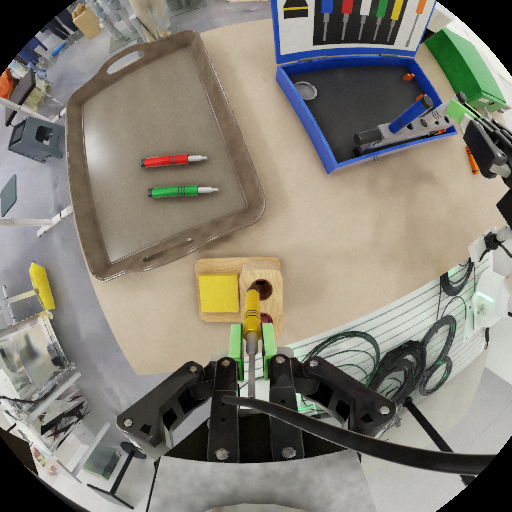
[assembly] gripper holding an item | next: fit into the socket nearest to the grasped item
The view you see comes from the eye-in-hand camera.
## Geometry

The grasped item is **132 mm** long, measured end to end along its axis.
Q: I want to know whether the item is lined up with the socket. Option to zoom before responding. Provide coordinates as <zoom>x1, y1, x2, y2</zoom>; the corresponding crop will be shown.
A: <zoom>190, 230, 290, 330</zoom>
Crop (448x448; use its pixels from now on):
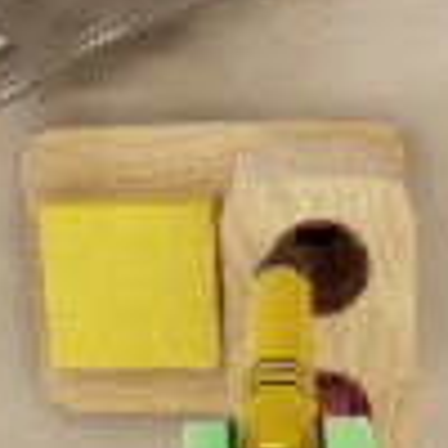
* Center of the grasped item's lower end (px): (280, 278)
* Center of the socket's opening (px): (319, 268)
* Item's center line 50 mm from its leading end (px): (279, 395)
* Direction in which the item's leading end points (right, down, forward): [-0.01, -0.27, 0.96]
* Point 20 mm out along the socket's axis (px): (322, 293)
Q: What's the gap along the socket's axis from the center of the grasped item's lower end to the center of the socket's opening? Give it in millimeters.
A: Can't tell exactly at this size: roughly 5 to 29 mm. A closer look would settle it.
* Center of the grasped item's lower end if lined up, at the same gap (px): (320, 278)
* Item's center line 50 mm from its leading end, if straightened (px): (278, 356)
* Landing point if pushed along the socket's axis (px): (280, 268)
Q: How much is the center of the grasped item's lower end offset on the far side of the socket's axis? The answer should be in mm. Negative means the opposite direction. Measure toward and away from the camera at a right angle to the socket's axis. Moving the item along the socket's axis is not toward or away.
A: 0
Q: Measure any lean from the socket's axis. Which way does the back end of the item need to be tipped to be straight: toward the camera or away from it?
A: The back end needs to be tipped toward the camera.
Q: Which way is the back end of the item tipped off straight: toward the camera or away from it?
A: The back end is tipped away from the camera.
